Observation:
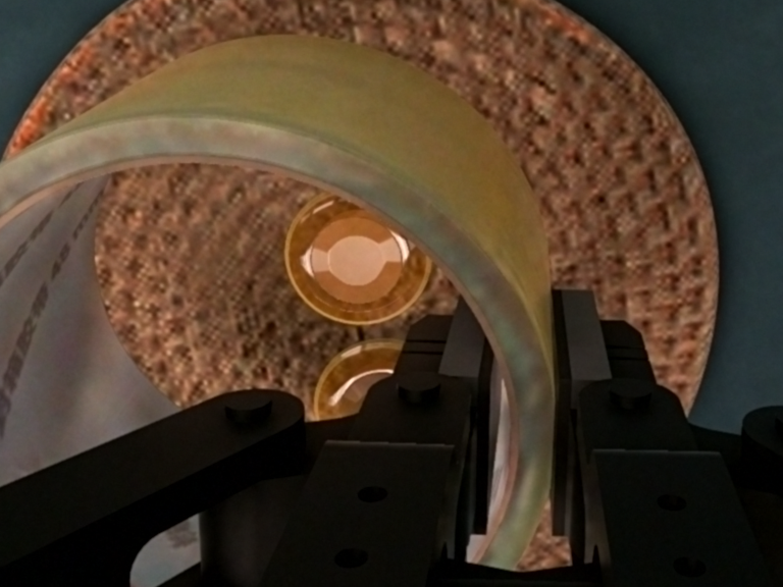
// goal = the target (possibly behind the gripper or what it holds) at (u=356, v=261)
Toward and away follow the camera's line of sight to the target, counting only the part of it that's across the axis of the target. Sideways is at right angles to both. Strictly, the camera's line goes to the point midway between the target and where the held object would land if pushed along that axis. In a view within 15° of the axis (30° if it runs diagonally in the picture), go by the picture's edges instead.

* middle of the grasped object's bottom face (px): [307, 275]
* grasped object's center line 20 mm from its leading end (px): [281, 325]
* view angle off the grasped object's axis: 27°
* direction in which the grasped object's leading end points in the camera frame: [-0.02, -0.33, 0.94]
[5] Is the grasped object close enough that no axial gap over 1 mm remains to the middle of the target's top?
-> no
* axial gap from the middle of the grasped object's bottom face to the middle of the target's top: 19.0 mm
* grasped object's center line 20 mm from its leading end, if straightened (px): [284, 315]
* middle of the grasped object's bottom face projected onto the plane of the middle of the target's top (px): [325, 244]
